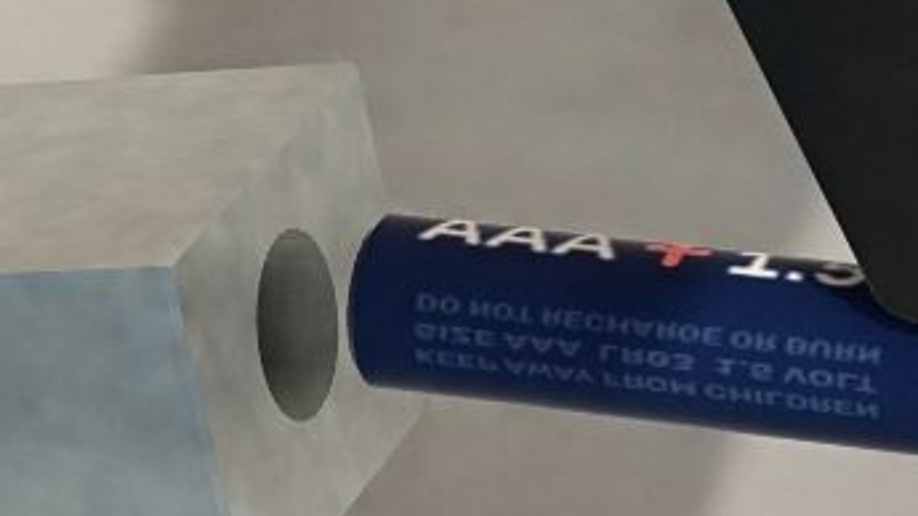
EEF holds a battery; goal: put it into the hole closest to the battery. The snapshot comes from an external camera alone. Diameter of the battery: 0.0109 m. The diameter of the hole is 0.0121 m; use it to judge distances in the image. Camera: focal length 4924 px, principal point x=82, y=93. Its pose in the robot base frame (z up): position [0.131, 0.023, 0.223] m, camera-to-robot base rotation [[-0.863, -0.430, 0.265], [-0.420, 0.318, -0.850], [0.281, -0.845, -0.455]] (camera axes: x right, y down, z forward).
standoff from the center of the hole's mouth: 5.6 mm
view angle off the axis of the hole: 65.0 degrees
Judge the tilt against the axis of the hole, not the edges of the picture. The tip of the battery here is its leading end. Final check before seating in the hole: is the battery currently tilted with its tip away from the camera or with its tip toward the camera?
It is tilted with its tip 3.6° toward the camera.
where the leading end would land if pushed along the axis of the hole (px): x=292, y=302
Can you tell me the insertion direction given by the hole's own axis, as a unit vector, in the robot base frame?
[0.86, 0.00, -0.51]
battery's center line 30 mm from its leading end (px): x=847, y=354
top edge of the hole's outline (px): x=294, y=228
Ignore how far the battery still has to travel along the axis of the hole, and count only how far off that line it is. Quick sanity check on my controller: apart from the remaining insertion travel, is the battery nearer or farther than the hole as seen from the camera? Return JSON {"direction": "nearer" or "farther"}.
{"direction": "nearer"}
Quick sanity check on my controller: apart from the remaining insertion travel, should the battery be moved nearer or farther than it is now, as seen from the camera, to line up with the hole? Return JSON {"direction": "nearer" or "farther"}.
{"direction": "farther"}
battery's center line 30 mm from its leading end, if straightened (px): x=839, y=280
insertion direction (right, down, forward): [-0.89, 0.06, 0.46]
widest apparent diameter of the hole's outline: 193 px
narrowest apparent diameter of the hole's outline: 81 px
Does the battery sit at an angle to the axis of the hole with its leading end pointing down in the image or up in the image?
up
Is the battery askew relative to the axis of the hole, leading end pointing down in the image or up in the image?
up
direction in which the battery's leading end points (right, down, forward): [-0.91, -0.09, 0.41]
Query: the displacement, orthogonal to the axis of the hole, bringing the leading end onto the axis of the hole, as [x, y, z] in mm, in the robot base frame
[-0.8, -0.2, -1.4]
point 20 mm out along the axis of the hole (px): x=597, y=313
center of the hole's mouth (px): x=298, y=325
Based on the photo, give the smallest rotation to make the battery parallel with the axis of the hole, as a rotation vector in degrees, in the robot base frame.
[0, 9, 0]
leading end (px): x=375, y=298
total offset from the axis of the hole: 1.6 mm
